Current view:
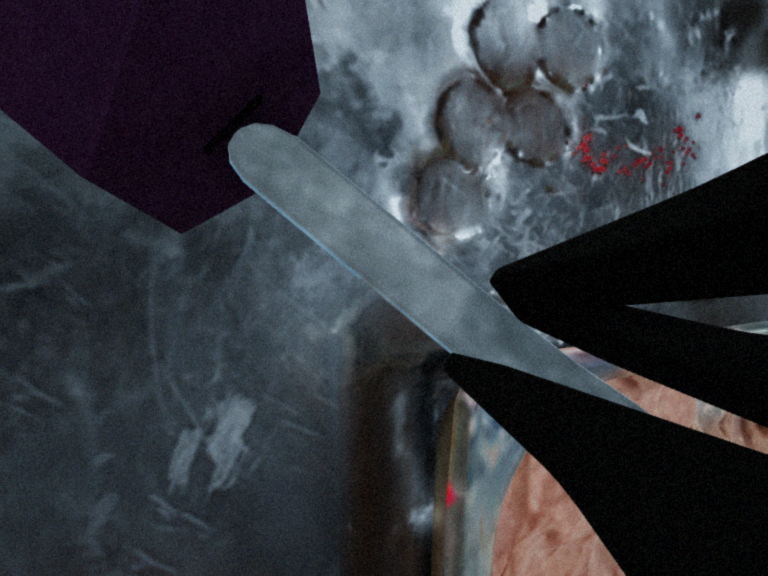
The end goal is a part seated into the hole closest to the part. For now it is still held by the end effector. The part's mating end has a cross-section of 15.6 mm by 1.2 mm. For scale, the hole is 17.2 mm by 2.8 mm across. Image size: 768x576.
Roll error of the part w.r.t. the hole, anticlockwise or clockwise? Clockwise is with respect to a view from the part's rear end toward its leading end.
clockwise

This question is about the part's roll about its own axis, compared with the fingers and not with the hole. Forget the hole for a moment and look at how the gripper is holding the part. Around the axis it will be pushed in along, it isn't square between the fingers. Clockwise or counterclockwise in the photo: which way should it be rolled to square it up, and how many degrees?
counterclockwise, 5.4 degrees

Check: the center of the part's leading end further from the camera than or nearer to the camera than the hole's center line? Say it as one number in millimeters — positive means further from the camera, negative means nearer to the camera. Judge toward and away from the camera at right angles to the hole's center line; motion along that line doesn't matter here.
+2

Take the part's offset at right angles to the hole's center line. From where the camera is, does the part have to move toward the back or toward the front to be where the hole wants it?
front
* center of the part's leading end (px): (238, 132)
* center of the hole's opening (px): (233, 124)
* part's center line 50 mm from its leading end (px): (421, 283)
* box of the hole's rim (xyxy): [200, 91, 264, 157]
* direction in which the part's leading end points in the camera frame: [-0.77, -0.64, 0.05]
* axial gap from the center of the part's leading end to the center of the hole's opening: 0 mm
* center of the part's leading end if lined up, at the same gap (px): (235, 125)
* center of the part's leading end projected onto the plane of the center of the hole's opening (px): (237, 131)
